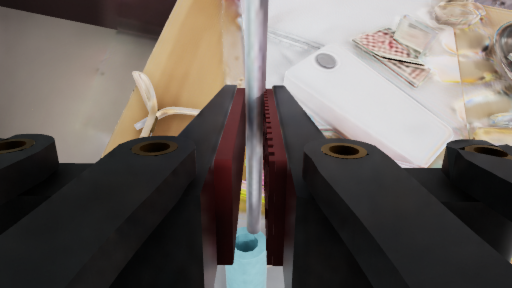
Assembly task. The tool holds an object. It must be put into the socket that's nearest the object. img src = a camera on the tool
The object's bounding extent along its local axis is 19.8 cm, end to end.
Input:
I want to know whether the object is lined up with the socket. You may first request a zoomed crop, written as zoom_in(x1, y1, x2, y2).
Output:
zoom_in(190, 160, 310, 280)
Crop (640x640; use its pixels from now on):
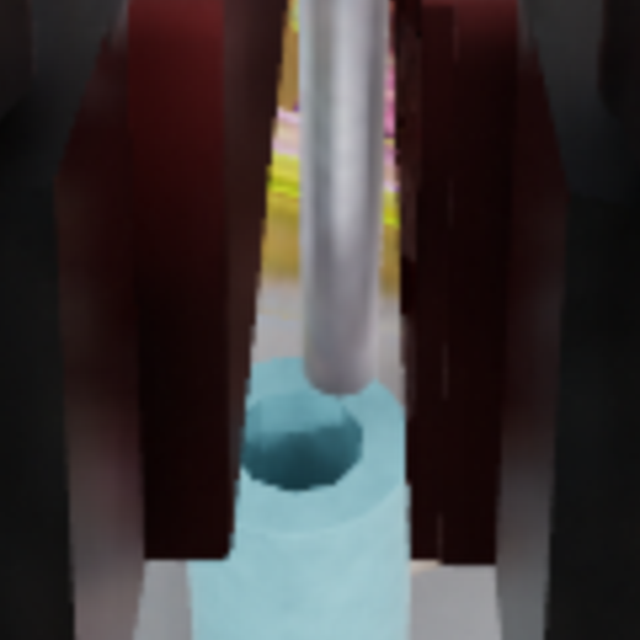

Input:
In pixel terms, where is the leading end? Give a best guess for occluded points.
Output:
x=339, y=366

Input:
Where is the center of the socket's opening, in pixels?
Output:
x=297, y=440

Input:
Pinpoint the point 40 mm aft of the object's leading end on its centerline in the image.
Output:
x=343, y=50

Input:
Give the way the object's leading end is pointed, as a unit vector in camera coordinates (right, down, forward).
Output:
[-0.01, 0.76, 0.64]

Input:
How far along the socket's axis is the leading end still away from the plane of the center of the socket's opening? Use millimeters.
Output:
1 mm

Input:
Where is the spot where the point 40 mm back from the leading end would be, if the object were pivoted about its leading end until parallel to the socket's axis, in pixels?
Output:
x=339, y=2

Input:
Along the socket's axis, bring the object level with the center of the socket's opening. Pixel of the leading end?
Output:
x=339, y=377

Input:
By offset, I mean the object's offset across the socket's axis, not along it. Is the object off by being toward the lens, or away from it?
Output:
Away from the lens, 7 mm.

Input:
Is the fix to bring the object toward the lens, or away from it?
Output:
Toward the lens, 7 mm.

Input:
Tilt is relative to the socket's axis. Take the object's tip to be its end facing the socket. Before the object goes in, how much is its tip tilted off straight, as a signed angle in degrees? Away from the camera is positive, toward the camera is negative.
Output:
+8°

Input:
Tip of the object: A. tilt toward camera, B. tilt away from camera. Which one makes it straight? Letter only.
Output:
A

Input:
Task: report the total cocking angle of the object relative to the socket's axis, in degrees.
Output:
8 deg
